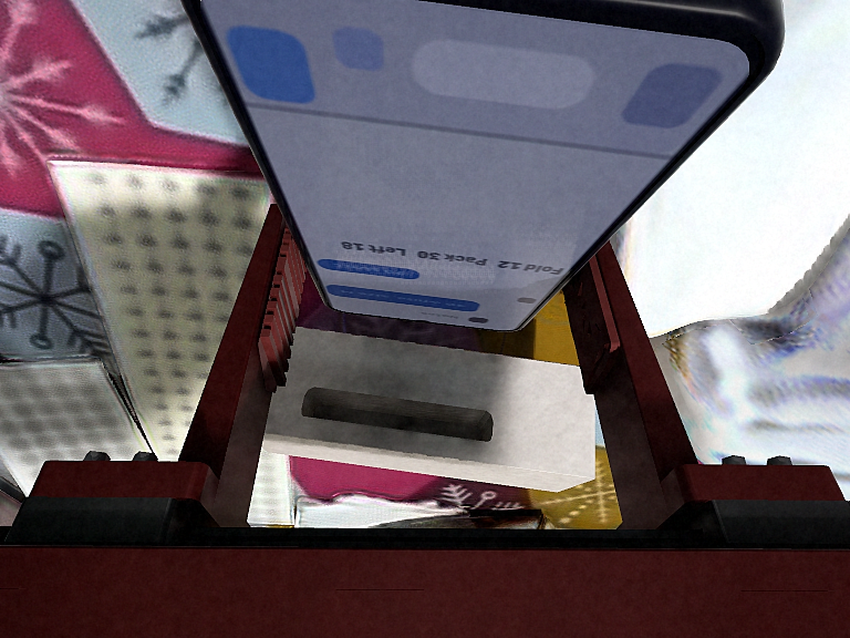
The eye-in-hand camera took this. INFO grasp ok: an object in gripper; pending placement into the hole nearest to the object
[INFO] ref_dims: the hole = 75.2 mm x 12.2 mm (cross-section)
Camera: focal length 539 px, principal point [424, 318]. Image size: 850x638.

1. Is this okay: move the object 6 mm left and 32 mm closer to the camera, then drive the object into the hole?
No. Swing the object's rear end 8.9° farther from the camera, pivoting on its leading end. Then make that move, and slide it straight in.
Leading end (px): [423, 313]
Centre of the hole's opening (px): [398, 413]
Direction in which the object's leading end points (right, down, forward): [-0.05, 0.25, 0.97]
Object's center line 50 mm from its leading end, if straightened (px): [433, 242]
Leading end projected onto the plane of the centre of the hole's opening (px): [420, 338]
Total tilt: 8.9°
